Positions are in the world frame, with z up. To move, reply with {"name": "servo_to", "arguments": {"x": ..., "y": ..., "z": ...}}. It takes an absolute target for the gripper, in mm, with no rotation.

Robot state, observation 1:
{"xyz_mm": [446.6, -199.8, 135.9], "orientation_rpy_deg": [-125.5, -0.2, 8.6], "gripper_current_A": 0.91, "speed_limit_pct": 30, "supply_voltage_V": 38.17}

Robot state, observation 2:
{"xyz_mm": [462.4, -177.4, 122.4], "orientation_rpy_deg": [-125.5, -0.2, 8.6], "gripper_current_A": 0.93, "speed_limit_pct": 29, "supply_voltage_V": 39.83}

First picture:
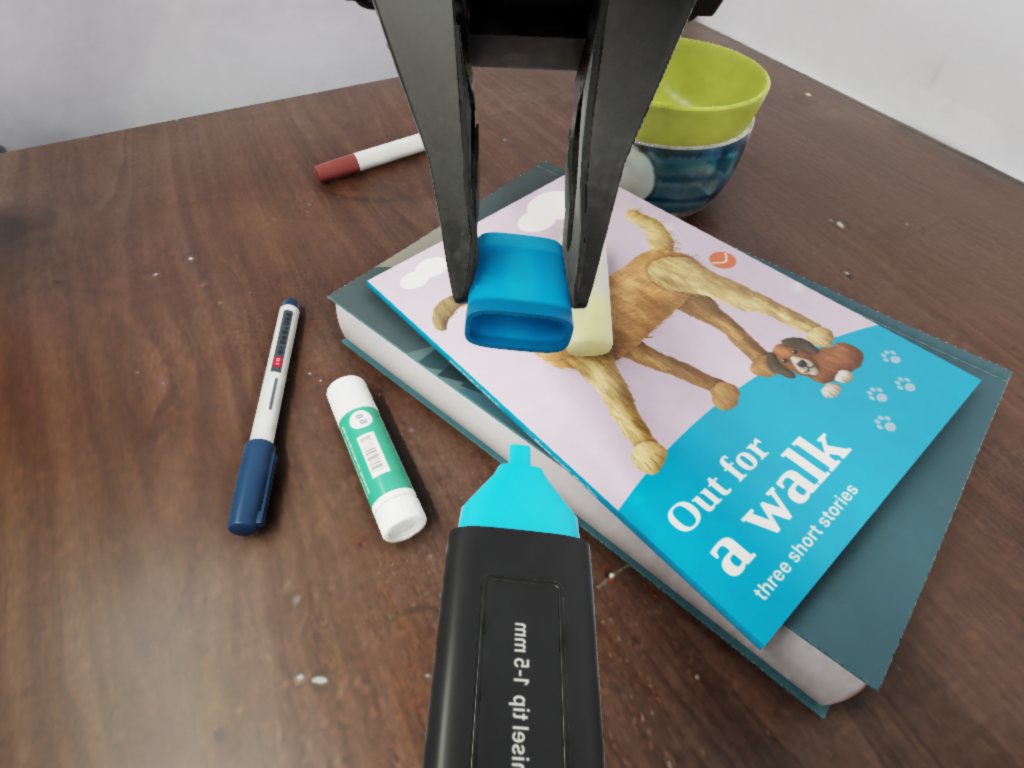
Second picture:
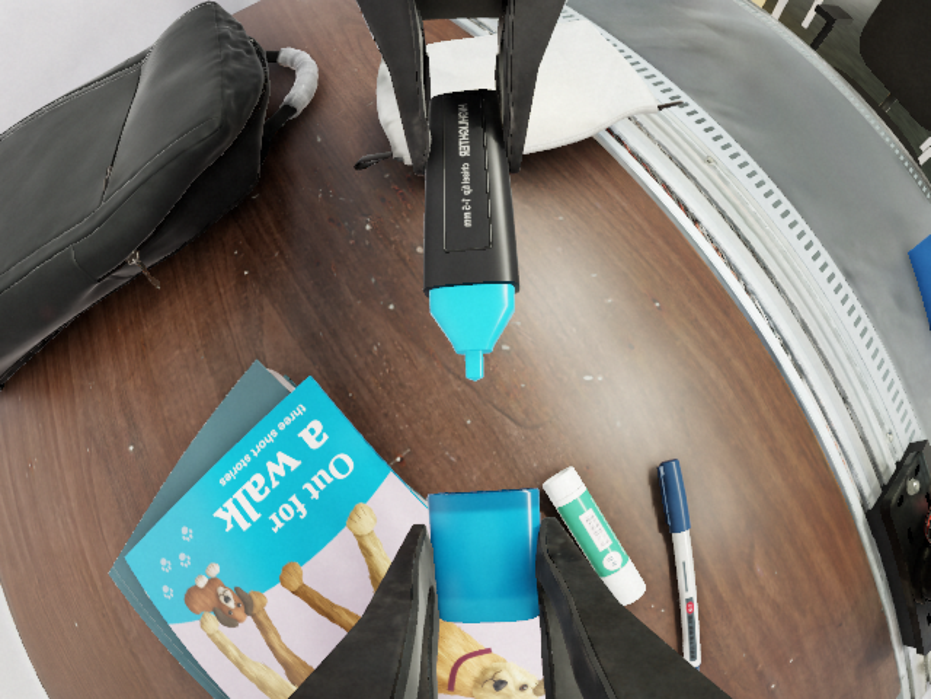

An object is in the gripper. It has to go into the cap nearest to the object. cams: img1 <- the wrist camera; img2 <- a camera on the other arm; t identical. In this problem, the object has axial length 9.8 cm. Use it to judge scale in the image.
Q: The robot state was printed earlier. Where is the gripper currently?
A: [462.4, -177.4, 122.4]
